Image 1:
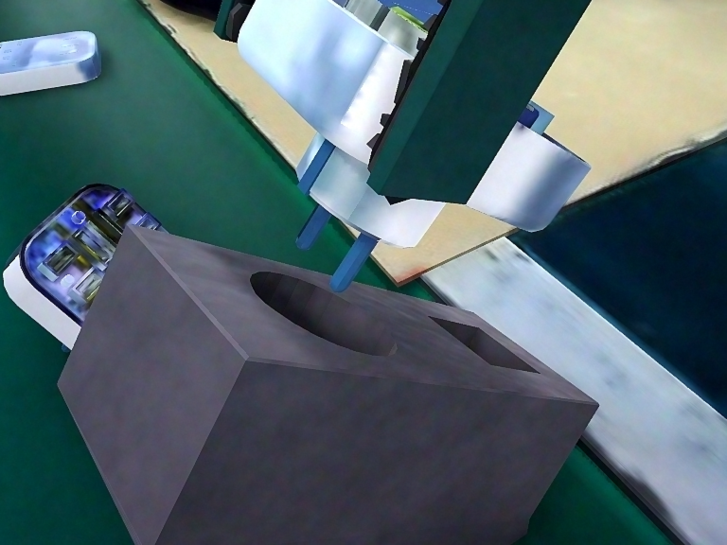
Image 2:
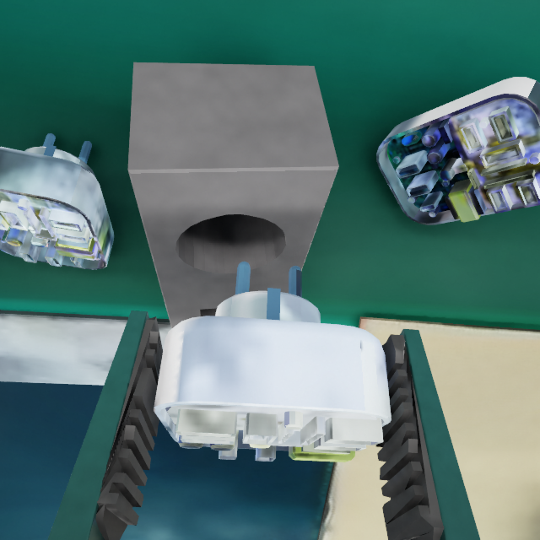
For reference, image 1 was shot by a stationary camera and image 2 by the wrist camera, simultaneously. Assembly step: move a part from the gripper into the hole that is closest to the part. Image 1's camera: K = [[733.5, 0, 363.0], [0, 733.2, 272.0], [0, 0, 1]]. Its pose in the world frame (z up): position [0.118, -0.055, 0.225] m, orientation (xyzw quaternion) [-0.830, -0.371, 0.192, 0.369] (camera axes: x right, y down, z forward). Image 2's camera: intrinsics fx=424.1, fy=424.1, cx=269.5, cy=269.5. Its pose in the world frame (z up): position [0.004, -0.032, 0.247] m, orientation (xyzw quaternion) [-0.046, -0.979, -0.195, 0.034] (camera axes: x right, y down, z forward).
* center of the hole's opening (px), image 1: (324, 311)
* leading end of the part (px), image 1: (317, 268)
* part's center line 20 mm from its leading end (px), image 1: (357, 205)
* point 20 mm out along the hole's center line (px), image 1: (361, 240)
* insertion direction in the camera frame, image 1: [-0.45, 0.87, 0.20]
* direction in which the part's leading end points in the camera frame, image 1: [-0.53, 0.79, 0.31]
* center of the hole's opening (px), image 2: (231, 247)
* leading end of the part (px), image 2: (270, 264)
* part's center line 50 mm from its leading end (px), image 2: (264, 403)
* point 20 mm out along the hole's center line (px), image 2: (236, 297)
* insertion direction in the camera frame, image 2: [-0.11, -0.88, 0.46]
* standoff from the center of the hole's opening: 6 mm
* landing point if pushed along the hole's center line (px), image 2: (268, 251)
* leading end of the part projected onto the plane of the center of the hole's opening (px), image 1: (307, 288)

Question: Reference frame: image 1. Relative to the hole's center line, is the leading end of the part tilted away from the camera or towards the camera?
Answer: away

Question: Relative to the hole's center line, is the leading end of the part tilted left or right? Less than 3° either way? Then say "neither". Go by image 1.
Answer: left

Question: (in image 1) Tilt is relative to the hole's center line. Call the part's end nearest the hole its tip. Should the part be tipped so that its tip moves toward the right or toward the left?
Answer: Its tip should move toward the right.

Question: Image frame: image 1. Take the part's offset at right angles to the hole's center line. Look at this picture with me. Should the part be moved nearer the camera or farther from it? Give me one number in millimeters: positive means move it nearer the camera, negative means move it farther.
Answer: +13 mm

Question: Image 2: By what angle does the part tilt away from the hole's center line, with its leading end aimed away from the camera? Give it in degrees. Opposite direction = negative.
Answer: 1
